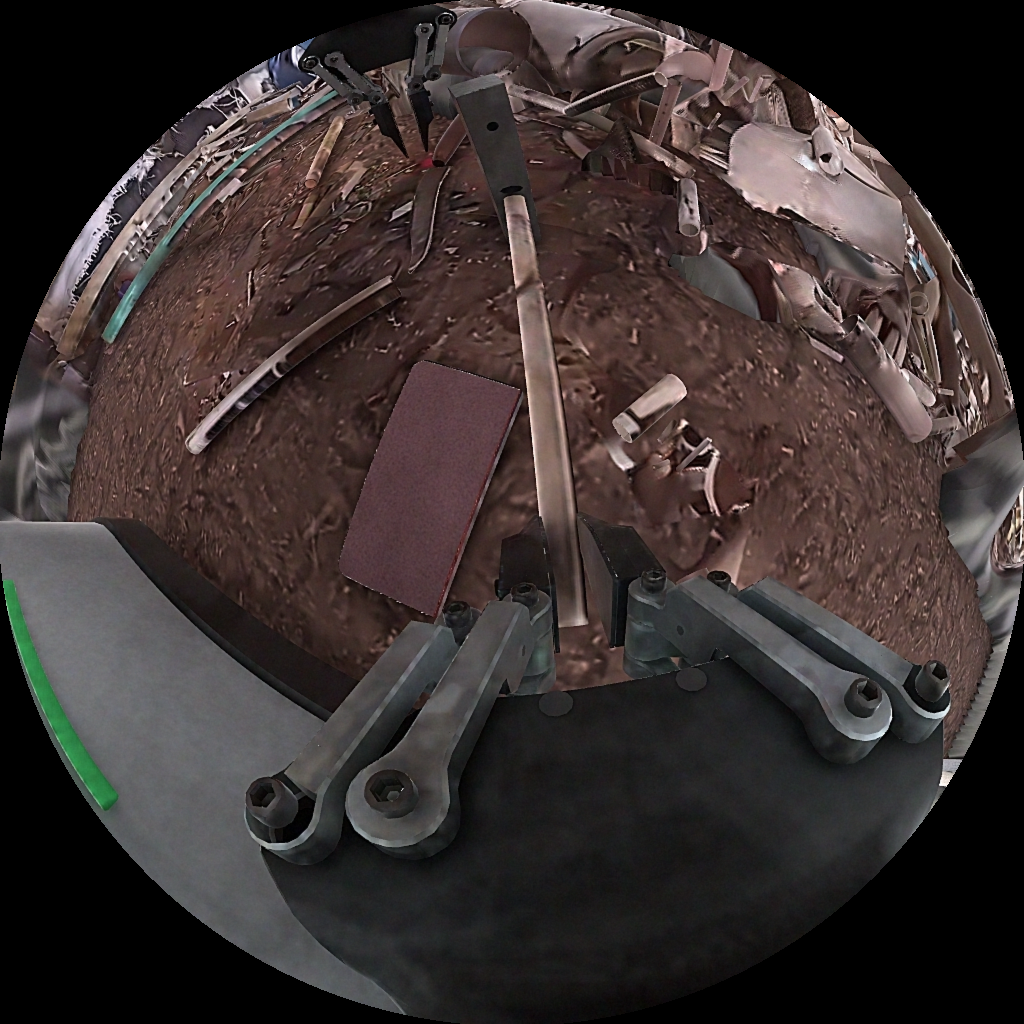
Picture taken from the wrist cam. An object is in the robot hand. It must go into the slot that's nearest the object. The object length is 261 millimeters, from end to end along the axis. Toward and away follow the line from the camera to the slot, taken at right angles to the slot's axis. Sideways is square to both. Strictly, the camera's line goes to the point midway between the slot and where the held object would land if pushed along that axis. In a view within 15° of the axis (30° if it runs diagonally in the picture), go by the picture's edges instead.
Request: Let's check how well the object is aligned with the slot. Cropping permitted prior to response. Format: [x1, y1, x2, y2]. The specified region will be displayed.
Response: [470, 150, 570, 250]
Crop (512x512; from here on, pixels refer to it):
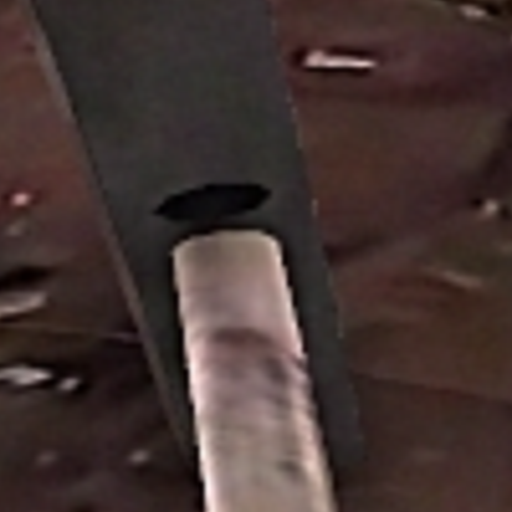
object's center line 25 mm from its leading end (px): x=239, y=323
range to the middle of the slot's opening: 28.6 cm
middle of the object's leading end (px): x=224, y=244
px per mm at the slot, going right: 7.1
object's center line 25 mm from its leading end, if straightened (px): x=281, y=346
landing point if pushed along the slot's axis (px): x=200, y=203
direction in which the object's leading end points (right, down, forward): [-0.07, -0.97, 0.22]
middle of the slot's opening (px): x=213, y=202
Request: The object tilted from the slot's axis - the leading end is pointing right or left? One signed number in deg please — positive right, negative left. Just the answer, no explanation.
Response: 7.5
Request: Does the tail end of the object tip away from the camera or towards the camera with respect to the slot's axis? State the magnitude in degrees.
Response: 14.7° towards
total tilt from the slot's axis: 16.4°
